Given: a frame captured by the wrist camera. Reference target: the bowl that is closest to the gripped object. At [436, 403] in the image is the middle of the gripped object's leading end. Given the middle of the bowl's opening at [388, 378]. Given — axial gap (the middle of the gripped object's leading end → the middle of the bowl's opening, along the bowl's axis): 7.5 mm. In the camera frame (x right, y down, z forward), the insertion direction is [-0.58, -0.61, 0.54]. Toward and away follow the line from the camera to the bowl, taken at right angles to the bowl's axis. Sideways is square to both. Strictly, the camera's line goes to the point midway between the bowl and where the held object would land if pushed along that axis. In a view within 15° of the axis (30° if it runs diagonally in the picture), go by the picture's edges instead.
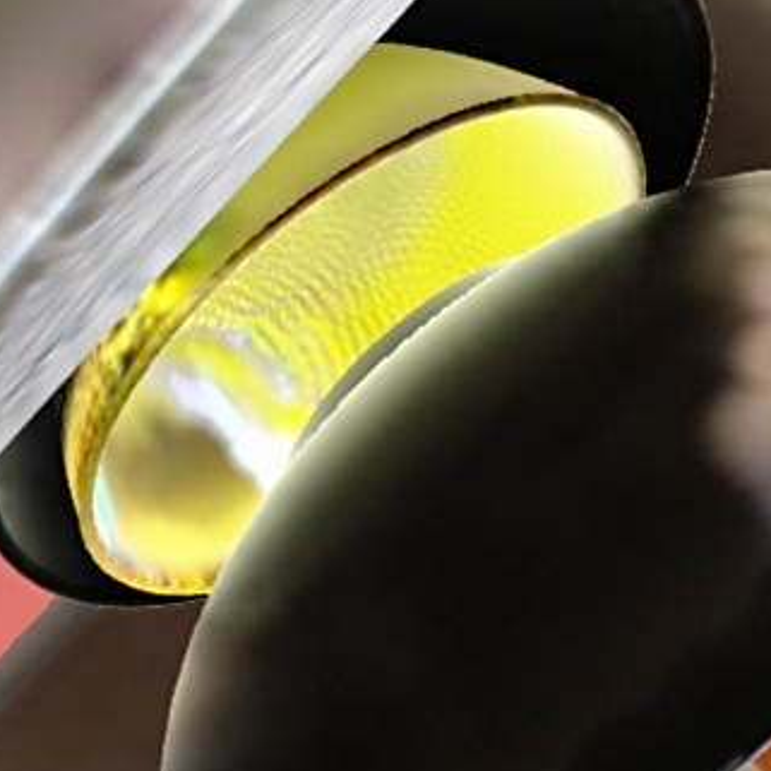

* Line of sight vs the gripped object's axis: 67.7°
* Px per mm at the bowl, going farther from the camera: 2.6
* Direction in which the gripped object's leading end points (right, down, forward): [-0.60, -0.60, 0.54]
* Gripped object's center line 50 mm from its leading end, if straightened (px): [639, 631]
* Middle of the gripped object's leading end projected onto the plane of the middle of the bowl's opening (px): [409, 372]
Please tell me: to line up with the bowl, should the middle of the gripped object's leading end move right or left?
Left
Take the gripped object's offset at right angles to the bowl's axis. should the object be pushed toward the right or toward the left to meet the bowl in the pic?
toward the left
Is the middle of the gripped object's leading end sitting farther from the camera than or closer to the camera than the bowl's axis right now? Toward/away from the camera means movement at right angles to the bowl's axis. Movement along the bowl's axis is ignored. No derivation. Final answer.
Farther
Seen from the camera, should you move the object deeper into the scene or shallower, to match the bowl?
Shallower
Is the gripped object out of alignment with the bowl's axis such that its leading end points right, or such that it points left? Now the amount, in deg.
Left, 1.3°
